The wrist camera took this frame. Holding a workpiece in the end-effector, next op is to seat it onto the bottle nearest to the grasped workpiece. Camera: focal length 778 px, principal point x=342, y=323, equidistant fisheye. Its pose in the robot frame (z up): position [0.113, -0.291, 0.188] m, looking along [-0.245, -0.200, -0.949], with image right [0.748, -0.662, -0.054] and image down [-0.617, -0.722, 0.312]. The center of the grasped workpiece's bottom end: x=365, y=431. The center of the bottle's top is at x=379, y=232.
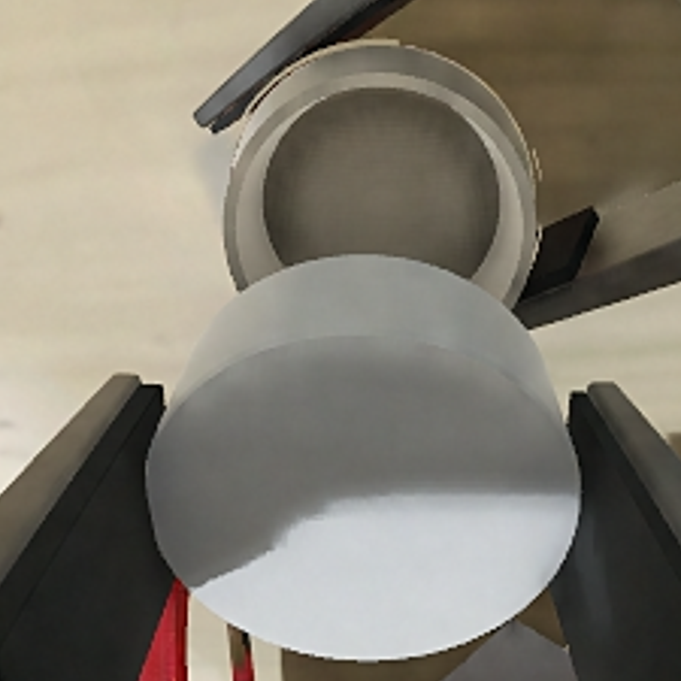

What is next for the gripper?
Swing the workpiece's back end 9 deg closer to the camera, pivoting on its leading end. Shift the workpiece 24.6 mm closer to the camera. Then guide it straight on.

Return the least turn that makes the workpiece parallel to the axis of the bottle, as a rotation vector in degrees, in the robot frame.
[-7, 6, 0]

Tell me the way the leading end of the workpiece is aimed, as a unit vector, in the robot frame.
[0.11, 0.12, -0.99]

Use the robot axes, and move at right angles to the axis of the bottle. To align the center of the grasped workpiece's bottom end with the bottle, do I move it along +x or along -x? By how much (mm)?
+x, 17.3 mm

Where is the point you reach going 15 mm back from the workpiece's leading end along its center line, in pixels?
x=362, y=502

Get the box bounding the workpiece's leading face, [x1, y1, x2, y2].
[178, 256, 554, 564]

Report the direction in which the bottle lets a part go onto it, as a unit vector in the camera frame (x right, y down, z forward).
[0.05, -0.31, 0.95]

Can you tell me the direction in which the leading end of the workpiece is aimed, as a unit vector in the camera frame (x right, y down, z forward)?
[0.05, -0.46, 0.88]

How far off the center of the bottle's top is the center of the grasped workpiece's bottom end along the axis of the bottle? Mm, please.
Unclear when looking along the axis: about 11 to 23 mm. A side view would settle it.

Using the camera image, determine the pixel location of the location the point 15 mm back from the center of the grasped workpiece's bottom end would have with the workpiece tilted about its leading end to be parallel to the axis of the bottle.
x=362, y=486

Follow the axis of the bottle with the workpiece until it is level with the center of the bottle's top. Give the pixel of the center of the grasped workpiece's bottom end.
x=367, y=388

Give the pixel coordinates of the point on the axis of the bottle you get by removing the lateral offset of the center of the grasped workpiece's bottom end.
x=378, y=256
